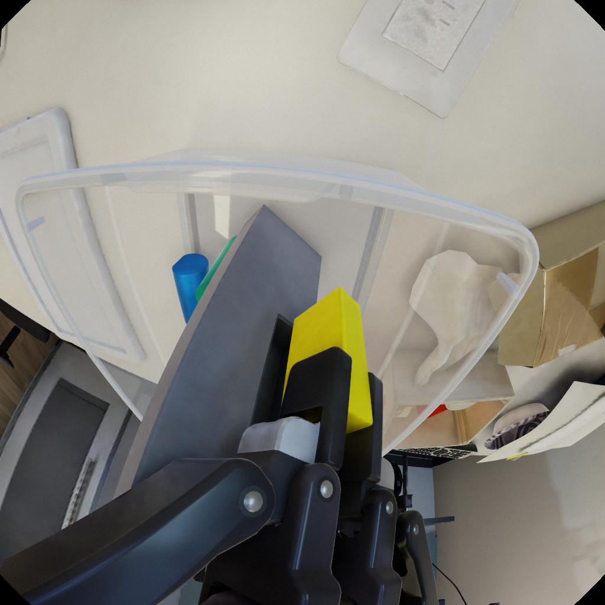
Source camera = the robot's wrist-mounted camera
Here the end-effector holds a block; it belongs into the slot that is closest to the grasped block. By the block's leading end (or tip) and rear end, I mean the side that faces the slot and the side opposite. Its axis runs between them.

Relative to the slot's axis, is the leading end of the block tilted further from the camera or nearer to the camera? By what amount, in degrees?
4° nearer
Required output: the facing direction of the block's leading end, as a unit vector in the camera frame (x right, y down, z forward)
[-0.71, 0.52, 0.47]
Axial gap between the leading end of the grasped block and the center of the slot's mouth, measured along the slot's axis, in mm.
8.1 mm
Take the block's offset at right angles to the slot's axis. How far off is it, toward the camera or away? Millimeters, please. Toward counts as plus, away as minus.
-2.7 mm
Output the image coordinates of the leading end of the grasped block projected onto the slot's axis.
(294, 377)
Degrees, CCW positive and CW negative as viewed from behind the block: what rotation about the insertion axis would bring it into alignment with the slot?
2°
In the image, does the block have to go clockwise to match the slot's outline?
No.
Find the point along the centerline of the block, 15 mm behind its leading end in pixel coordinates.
(326, 360)
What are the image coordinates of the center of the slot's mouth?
(281, 382)
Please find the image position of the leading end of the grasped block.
(298, 376)
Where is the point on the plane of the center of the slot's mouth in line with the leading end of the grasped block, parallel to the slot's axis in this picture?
(285, 381)
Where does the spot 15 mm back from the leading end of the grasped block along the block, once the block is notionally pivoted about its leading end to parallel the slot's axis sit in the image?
(326, 363)
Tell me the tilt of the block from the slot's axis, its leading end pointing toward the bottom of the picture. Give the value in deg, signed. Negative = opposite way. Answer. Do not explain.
3
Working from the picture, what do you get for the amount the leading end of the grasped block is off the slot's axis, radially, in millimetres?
2.7
